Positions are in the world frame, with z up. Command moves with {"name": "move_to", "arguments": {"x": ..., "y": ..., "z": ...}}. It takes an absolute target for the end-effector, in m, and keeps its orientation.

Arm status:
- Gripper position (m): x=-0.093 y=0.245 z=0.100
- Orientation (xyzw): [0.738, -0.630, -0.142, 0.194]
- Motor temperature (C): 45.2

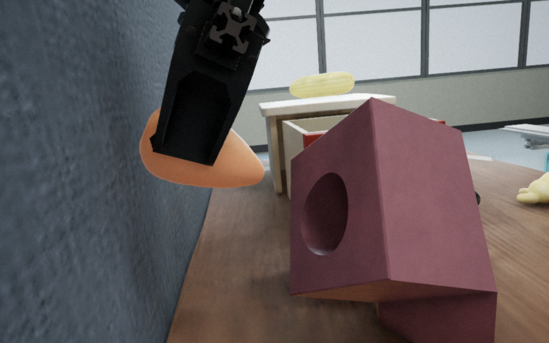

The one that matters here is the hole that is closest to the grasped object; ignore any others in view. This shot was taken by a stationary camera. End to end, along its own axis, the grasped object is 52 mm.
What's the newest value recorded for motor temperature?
45.2 C
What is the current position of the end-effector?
x=-0.093 y=0.245 z=0.100
